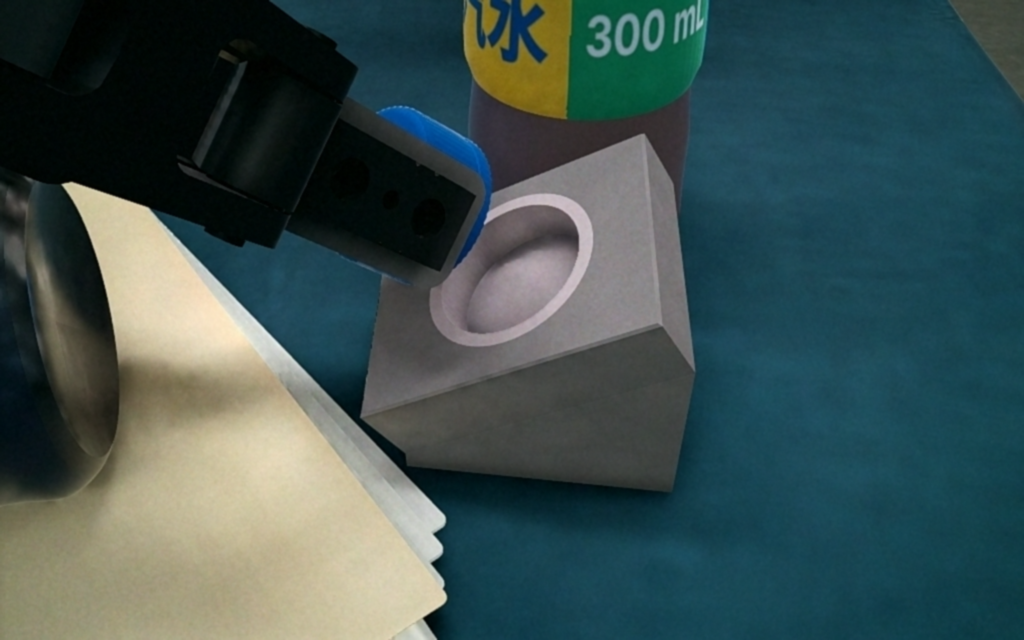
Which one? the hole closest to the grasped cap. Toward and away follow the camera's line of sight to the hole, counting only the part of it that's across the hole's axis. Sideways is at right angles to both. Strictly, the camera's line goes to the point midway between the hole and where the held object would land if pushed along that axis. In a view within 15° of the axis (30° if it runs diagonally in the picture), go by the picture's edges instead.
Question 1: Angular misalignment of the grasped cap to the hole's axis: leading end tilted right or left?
Right

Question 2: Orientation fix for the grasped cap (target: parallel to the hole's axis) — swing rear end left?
No

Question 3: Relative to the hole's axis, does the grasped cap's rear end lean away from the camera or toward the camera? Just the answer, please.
Toward

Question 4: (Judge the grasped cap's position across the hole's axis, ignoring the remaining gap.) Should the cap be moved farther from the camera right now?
No

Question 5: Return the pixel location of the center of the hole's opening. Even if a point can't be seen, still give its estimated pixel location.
(508, 266)

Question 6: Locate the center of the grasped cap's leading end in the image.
(434, 211)

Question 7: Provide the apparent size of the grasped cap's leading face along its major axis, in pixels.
157 px

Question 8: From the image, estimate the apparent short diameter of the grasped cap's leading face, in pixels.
97 px

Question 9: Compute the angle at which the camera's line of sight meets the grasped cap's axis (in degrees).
51.9°

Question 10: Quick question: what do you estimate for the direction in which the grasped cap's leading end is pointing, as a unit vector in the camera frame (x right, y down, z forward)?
[0.65, 0.26, 0.71]

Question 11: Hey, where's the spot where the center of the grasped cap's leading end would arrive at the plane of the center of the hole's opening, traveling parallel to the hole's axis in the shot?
(474, 256)

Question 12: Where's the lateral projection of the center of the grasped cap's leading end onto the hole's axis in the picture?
(468, 220)

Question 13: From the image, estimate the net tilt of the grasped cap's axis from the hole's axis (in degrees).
19.0°

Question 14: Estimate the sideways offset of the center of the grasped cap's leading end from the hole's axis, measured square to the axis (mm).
10.5 mm
